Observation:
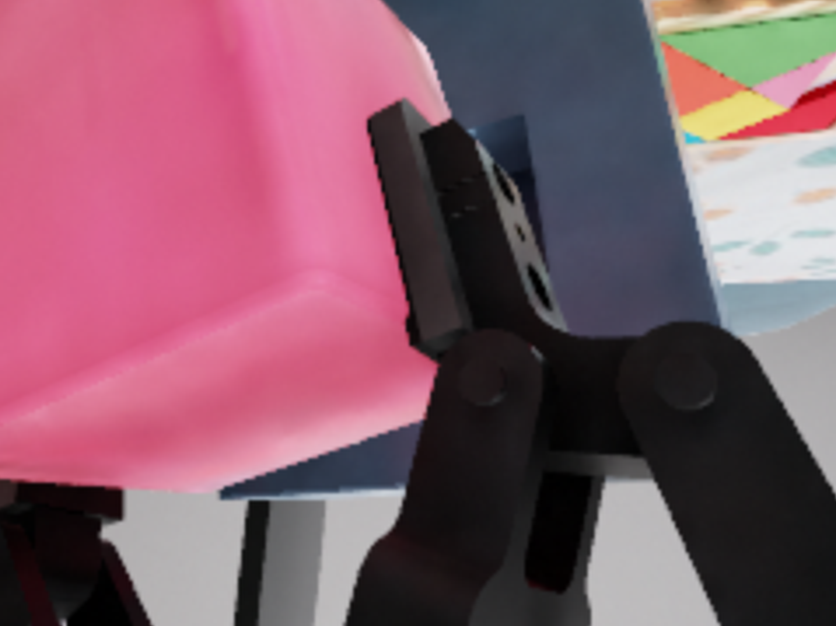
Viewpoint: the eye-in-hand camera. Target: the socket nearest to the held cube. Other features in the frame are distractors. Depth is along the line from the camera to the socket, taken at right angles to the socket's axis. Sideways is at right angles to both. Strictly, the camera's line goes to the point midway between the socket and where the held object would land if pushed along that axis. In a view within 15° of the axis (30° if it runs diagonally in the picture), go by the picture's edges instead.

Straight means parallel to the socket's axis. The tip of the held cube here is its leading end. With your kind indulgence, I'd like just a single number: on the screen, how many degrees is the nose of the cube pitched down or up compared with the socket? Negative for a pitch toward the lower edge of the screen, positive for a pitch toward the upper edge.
-1.5°

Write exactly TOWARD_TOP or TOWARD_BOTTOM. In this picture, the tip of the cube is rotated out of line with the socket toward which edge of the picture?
TOWARD_BOTTOM

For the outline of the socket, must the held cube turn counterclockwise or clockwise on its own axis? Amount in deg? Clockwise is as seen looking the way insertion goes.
11.8° clockwise

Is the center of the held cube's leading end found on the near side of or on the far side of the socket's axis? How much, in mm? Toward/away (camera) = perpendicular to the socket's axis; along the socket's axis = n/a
17.9 mm to the near side

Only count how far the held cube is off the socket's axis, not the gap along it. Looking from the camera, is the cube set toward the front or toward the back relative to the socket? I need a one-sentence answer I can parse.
It is set toward the front.

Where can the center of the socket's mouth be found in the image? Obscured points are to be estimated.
[413, 263]

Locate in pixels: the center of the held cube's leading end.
[316, 269]

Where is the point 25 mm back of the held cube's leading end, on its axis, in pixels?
[246, 231]

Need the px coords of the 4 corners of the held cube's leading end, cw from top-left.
[160, 197], [427, 47], [551, 377], [204, 495]

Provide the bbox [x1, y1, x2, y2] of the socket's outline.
[295, 113, 568, 405]

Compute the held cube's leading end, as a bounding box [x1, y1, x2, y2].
[160, 47, 551, 495]

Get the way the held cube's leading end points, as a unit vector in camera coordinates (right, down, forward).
[0.56, 0.31, 0.77]

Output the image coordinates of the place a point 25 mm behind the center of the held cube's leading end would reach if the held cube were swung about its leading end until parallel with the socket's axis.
[247, 236]

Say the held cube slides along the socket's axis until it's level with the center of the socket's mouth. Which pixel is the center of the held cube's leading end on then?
[444, 329]
